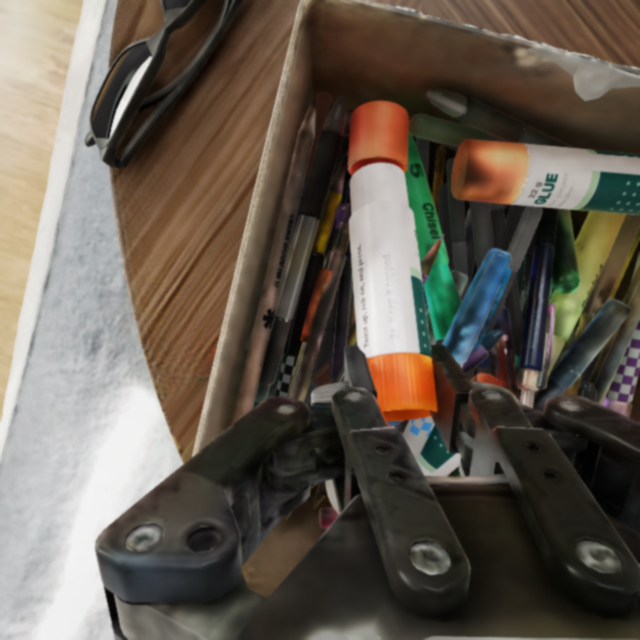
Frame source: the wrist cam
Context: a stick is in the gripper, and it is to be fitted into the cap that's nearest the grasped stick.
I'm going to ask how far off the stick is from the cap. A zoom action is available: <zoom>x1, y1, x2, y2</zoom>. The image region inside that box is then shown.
<zoom>250, 30, 590, 370</zoom>
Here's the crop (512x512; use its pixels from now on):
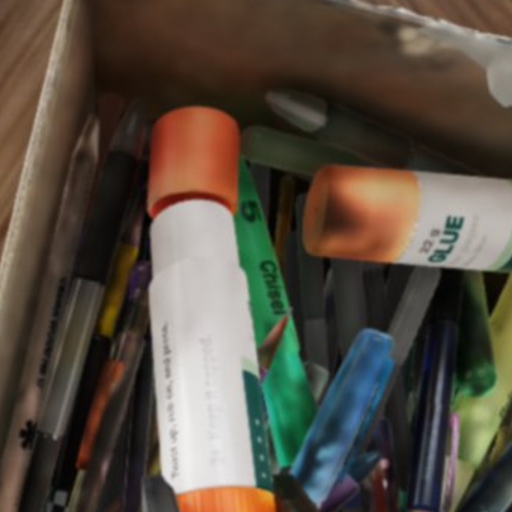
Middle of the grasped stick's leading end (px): [191, 228]
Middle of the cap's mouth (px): [191, 210]
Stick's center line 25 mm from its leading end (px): [199, 304]
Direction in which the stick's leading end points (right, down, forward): [-0.04, -0.93, 0.36]
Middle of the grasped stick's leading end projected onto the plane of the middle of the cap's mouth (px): [192, 198]

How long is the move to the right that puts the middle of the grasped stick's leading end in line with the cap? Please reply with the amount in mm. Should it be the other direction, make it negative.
-0.1

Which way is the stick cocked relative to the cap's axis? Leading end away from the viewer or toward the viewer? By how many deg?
15° away

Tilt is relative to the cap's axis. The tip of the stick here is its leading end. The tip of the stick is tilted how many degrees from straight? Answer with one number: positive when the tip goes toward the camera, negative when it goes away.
-15°

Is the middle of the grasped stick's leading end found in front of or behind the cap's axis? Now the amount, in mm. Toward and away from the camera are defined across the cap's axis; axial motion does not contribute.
7.8 mm in front

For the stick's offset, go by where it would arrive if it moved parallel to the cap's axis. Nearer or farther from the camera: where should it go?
farther

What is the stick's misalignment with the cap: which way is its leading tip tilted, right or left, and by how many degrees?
Left, 7 degrees

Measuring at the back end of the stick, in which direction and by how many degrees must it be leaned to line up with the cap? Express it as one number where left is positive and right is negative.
+7°
